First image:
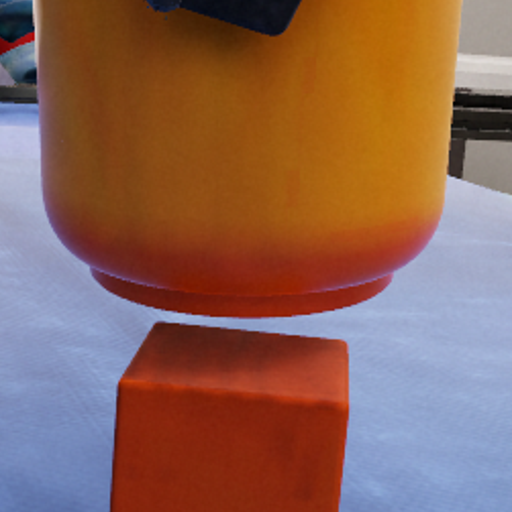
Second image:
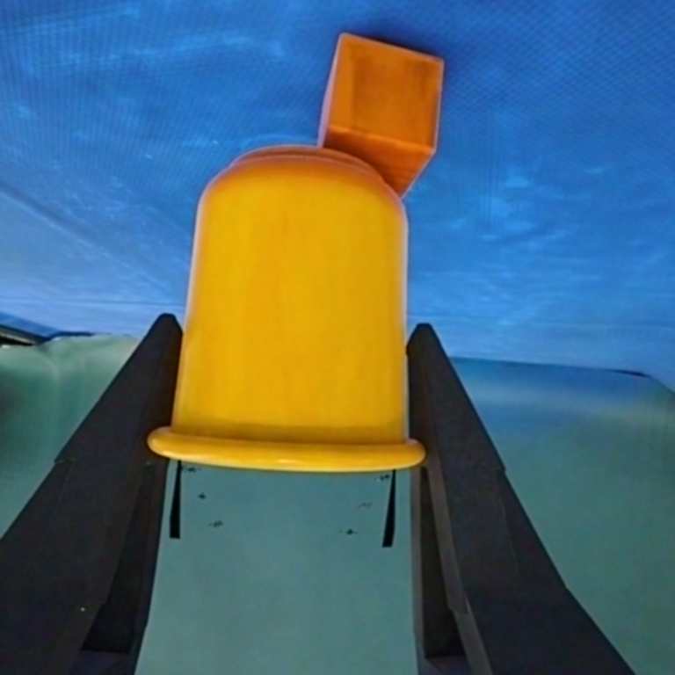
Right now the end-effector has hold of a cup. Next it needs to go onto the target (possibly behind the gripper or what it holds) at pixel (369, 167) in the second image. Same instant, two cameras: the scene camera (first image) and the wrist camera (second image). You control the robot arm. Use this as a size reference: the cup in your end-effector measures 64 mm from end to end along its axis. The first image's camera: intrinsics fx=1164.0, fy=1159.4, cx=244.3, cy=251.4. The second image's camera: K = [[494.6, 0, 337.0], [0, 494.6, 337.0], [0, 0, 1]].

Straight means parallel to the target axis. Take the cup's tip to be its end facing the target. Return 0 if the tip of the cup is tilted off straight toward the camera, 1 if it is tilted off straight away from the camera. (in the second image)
0
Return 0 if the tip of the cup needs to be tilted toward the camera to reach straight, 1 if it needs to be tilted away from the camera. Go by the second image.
1
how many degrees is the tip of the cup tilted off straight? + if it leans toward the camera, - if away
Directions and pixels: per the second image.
+4°
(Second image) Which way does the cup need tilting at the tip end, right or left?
Right
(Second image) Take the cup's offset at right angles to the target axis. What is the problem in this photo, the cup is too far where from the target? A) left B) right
A
